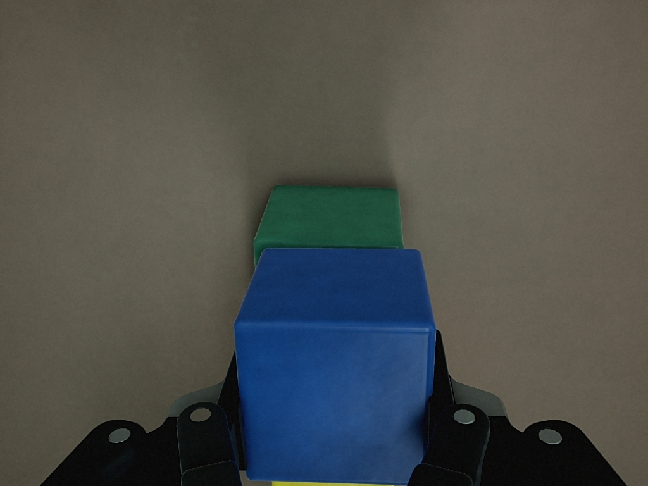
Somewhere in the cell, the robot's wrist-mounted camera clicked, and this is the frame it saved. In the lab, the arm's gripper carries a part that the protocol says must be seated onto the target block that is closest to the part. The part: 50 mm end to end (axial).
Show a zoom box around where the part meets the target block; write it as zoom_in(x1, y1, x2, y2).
zoom_in(160, 80, 540, 460)
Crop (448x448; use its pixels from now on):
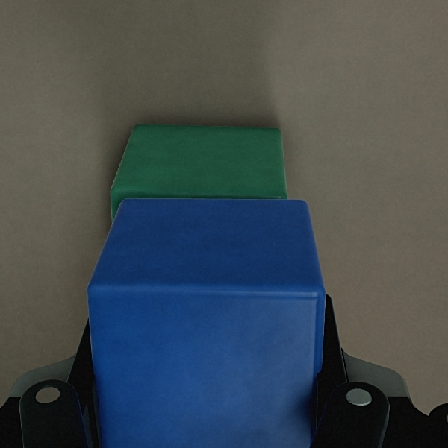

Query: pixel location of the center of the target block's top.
(197, 267)

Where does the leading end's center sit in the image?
(214, 279)

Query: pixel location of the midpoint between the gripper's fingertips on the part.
(212, 318)

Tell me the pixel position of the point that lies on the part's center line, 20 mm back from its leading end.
(211, 317)

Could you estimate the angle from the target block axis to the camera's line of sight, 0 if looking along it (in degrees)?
33.1 degrees

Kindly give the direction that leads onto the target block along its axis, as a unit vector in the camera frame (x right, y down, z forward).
[0.07, -0.46, 0.89]

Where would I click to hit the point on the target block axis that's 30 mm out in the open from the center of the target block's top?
(189, 330)

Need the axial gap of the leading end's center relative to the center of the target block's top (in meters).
0.0102 m

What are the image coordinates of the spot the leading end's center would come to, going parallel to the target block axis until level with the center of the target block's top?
(215, 259)

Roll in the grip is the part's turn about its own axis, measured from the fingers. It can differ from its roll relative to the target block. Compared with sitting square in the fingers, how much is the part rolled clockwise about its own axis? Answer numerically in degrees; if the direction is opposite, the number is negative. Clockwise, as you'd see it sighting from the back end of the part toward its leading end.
1.4

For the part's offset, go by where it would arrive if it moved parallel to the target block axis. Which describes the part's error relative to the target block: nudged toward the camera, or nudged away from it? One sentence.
It's nudged toward the camera.

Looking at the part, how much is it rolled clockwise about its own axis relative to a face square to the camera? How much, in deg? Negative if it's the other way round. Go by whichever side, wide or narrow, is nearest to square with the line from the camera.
-4.4

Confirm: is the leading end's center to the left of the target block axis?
no

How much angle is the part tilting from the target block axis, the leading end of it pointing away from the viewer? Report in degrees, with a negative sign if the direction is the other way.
5.4

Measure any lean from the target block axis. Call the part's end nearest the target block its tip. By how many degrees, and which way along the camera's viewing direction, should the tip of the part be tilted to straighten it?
5.4° toward the camera

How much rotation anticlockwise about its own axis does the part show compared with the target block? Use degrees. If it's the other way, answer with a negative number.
1.4
